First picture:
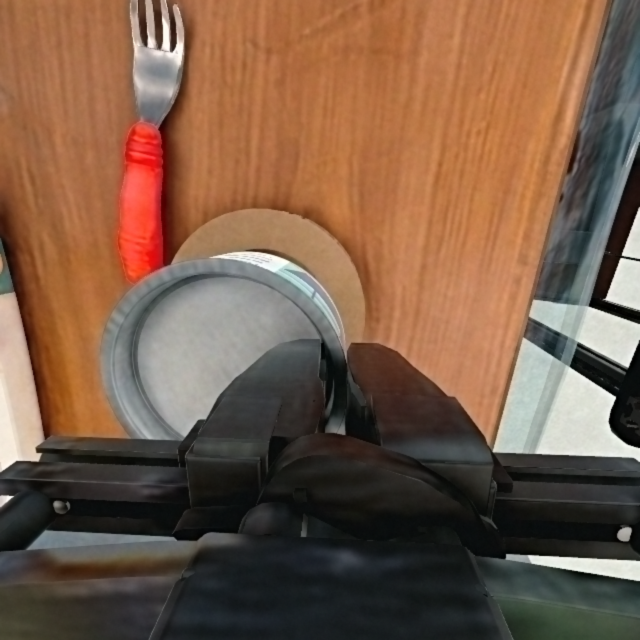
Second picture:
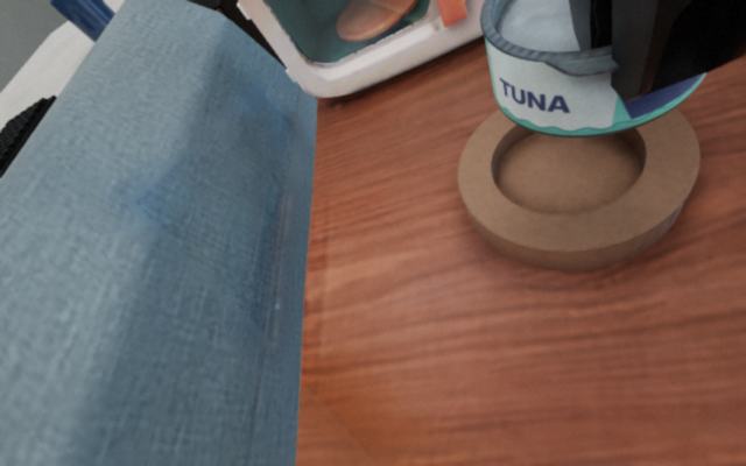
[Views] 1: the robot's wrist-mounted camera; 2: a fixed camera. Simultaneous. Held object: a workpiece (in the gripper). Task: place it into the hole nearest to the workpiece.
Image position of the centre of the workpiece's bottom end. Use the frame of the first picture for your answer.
[252, 344]
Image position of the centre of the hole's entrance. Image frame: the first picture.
[262, 315]
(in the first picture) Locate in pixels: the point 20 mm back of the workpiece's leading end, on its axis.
[235, 367]
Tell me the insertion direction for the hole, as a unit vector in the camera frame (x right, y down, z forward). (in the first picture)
[0.07, -0.28, 0.96]
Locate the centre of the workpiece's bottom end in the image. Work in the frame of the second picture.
[588, 70]
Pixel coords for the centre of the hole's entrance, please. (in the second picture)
[561, 156]
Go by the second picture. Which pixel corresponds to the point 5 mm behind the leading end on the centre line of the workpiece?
[589, 58]
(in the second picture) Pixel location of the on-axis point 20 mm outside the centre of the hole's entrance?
[561, 129]
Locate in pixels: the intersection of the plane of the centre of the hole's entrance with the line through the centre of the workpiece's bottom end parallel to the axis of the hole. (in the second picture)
[581, 166]
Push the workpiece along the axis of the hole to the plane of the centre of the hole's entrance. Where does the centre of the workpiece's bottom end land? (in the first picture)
[281, 306]
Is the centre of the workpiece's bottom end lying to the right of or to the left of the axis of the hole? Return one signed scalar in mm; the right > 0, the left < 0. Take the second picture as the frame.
9
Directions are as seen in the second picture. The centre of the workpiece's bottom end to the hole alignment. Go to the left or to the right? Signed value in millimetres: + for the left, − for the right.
9
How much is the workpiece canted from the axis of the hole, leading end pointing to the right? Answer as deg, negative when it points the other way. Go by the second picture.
0
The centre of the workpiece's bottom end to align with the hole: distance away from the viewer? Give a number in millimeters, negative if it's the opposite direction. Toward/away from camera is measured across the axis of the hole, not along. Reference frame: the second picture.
7
